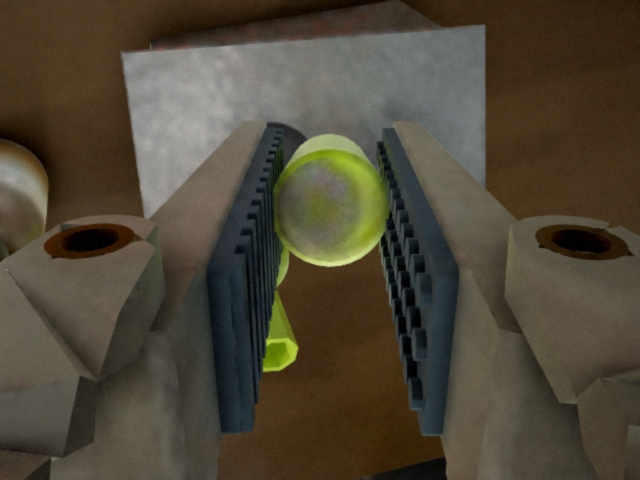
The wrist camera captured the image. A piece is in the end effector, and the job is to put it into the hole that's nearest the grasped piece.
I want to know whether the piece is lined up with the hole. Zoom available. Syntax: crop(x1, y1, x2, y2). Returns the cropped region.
crop(180, 0, 520, 340)
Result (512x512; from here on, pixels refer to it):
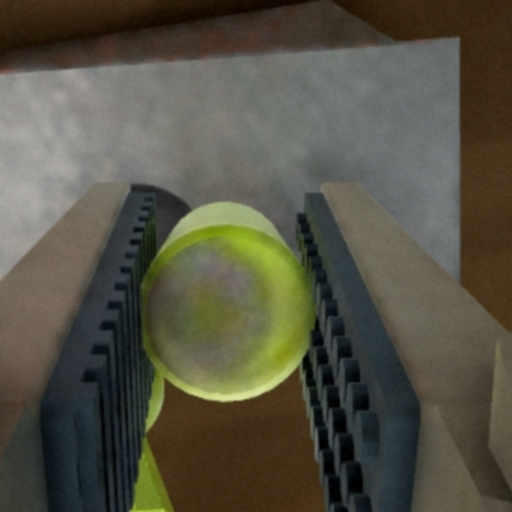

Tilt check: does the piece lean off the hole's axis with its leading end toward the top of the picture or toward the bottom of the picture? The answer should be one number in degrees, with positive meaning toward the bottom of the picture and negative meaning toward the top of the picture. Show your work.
Leading end at (224, 263)
30 mm back along its center line: (225, 304)
If it were straight, that would be at (227, 301)
The difference has a component of 2.8 px toward the bottom of the picture
At about 9.67 px/mm, that's 2.8 / 9.67 = 0.3 mm
Its tail end leans asin(0.3 / 30) = 1° that way, so its leading end points toward the top of the picture
=> -1

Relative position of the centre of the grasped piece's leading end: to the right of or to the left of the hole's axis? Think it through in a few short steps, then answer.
Leading end at (224, 263), hole at (138, 255)
Gap along the axis ≈ 12.0 mm
Pushed straight in, it lands at (223, 253)
Its miss has a component of 85.7 px to the right
Scale that way ≈ 6.7 px/mm
Offset = 85.7 / 6.7 = 12.8 mm
=> right

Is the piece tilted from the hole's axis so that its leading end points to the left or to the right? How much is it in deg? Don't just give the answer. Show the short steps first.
Leading end at (224, 263)
30 mm back along its center line: (225, 304)
If it were straight, that would be at (227, 301)
The difference has a component of 1.6 px to the left
At about 9.79 px/mm, that's 1.6 / 9.79 = 0.2 mm
Its tail end leans asin(0.2 / 30) = 0° that way
=> 0 degrees
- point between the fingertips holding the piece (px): (225, 275)
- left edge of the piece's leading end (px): (162, 263)
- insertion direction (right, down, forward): [0.01, -0.24, 0.97]
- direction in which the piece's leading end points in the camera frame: [0.01, -0.25, 0.97]
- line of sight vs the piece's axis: 8 degrees
